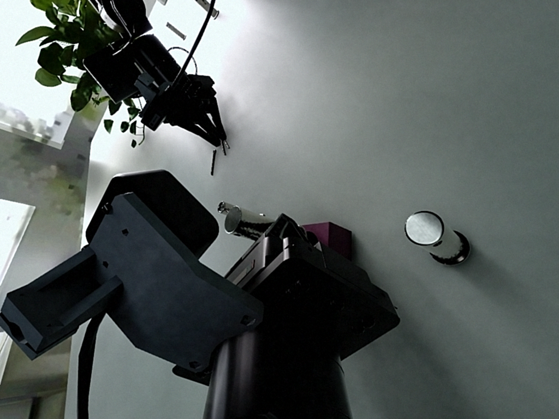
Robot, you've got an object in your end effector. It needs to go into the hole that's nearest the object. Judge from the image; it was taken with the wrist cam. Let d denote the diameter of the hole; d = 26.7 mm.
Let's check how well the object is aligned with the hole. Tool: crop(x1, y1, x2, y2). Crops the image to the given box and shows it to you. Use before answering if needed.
crop(230, 190, 380, 340)
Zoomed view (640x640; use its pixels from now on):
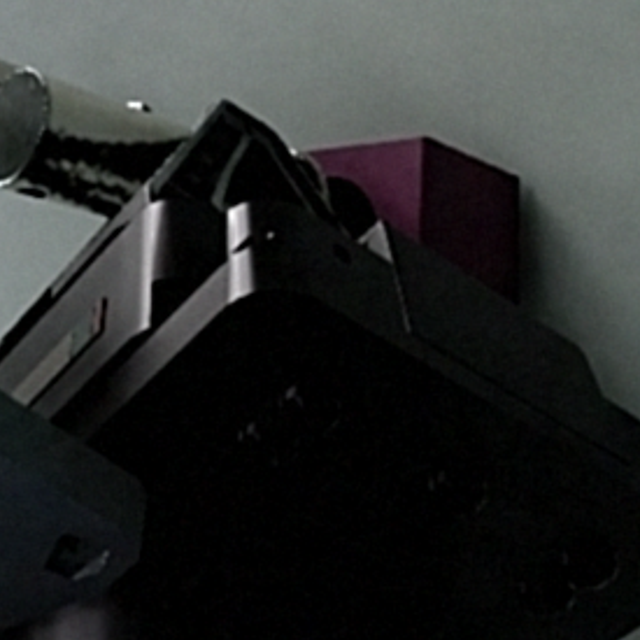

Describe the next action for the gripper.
Swing the object's tail end 5° nearer to the camera, pivoting on its leading end. Move the object 2.7 mm toward the bottom of the picture. Then slide it straight in.

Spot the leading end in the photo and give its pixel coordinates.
(282, 213)

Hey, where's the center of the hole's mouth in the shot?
(323, 239)

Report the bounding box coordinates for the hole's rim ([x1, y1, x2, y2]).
[274, 176, 377, 304]

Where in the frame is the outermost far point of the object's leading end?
(241, 201)

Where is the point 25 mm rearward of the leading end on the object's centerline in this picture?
(190, 184)

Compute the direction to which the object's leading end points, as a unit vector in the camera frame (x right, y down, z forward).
[0.72, 0.29, 0.62]

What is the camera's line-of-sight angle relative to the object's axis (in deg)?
46

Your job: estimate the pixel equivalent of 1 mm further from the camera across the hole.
3.8

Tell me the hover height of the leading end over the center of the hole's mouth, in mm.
14.2

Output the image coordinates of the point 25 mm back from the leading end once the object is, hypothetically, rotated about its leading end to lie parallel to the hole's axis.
(196, 187)

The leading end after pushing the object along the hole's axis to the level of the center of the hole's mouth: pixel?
(325, 226)
